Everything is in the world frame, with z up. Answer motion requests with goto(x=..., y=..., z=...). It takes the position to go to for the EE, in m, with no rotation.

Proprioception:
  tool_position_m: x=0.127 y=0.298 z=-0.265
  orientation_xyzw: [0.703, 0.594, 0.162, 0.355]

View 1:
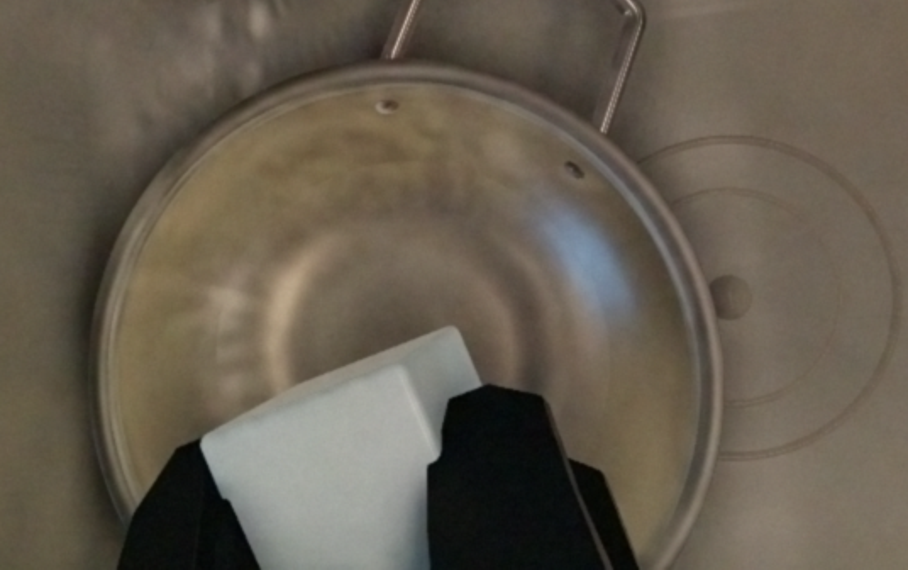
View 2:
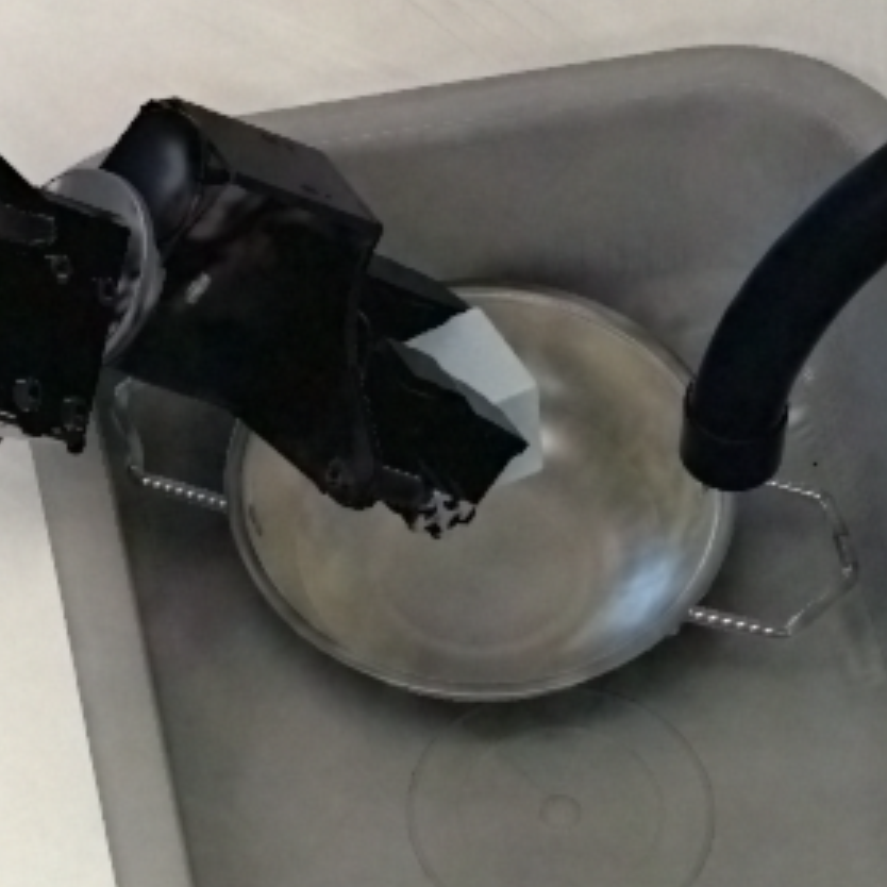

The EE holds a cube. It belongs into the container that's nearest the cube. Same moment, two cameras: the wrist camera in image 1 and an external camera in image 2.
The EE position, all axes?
x=0.127 y=0.298 z=-0.265
